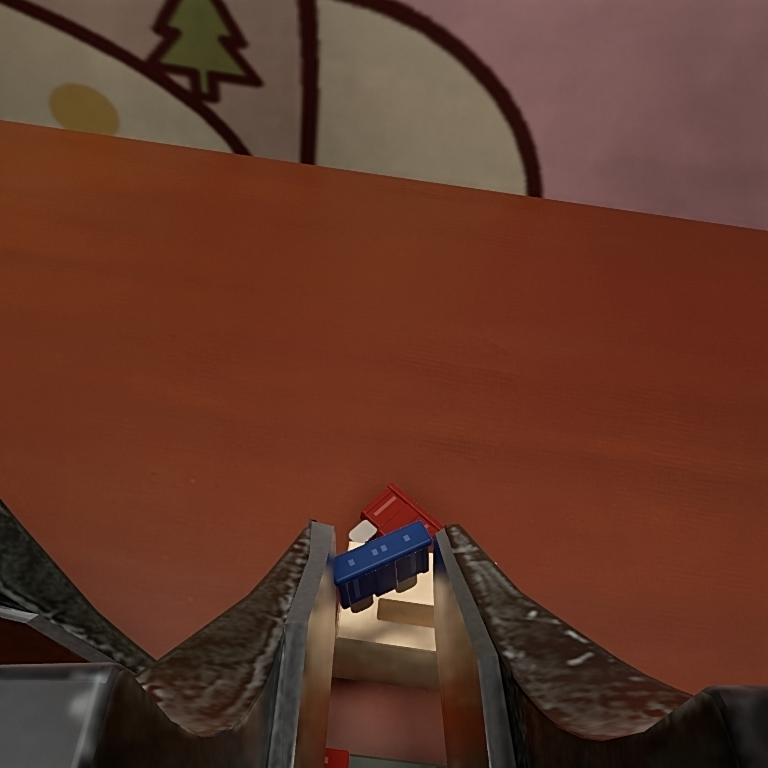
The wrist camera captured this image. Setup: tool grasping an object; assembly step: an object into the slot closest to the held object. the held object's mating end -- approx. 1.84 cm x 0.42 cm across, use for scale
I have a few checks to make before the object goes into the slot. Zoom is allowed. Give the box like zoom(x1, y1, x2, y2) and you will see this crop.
zoom(250, 428, 590, 768)
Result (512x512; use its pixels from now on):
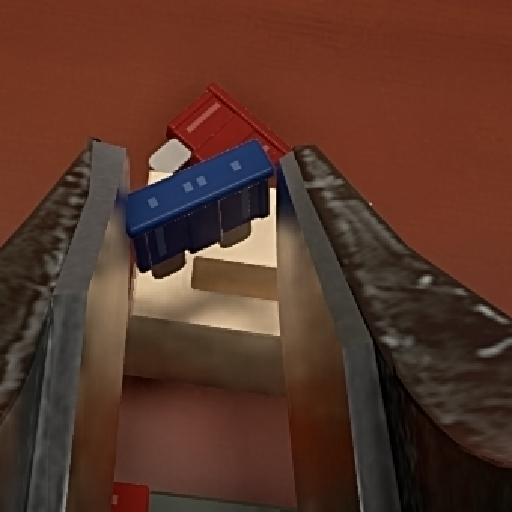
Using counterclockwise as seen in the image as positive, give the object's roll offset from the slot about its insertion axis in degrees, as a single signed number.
31
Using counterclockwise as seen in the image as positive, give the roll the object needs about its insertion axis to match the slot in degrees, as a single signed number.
-31
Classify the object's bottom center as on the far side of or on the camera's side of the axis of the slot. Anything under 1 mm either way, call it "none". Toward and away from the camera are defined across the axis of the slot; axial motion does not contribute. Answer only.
Camera's side
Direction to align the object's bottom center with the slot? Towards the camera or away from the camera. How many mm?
7.3 mm away
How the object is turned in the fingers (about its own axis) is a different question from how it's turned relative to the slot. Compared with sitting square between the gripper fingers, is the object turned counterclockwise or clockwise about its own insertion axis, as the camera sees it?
Counterclockwise
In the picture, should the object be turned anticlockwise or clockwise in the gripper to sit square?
clockwise
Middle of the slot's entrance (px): (257, 281)
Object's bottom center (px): (202, 257)
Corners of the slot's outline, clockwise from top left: (193, 255), (324, 274), (323, 307), (190, 288)
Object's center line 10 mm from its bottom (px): (198, 221)
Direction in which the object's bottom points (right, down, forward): [0.05, 0.65, 0.76]
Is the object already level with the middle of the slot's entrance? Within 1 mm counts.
No
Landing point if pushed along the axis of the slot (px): (188, 307)
